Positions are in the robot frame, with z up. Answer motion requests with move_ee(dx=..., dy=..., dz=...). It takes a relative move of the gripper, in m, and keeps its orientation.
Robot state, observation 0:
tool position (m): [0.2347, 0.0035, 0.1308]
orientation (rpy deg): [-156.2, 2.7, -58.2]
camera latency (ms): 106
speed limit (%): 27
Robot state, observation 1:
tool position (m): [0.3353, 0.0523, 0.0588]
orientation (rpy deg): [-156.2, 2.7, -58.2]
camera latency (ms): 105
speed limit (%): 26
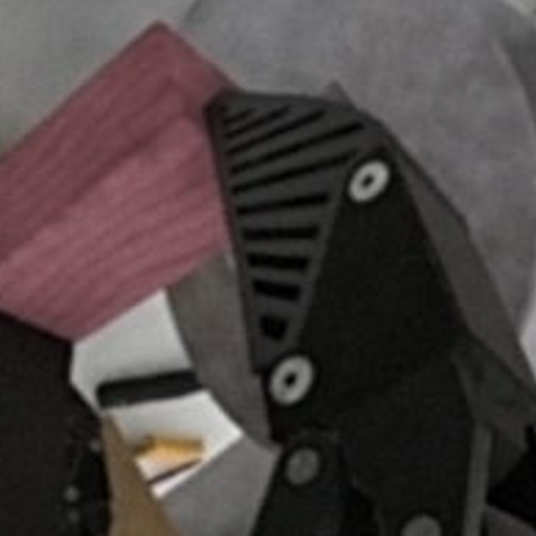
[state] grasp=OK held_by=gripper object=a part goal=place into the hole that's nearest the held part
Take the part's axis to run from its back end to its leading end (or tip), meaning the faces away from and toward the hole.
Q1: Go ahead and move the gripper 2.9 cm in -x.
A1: move_ee(dx=-0.0290, dy=0.0000, dz=0.0000)
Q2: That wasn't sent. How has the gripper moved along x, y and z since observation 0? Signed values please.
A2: [0.1006, 0.0488, -0.0720]
